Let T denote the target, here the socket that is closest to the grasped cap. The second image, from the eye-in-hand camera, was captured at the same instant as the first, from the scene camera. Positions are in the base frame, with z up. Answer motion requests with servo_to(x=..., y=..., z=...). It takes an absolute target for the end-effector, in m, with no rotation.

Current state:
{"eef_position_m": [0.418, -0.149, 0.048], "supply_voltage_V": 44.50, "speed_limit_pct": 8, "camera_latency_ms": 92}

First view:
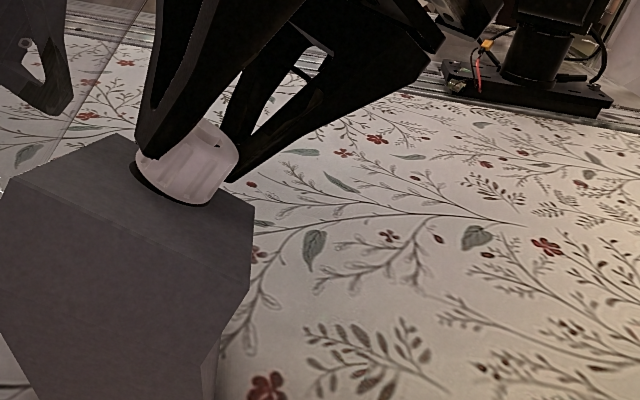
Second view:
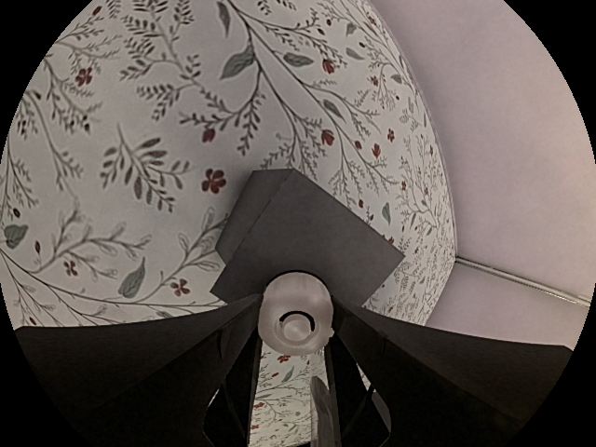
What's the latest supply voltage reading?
44.50 V
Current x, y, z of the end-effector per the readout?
[0.418, -0.149, 0.048]
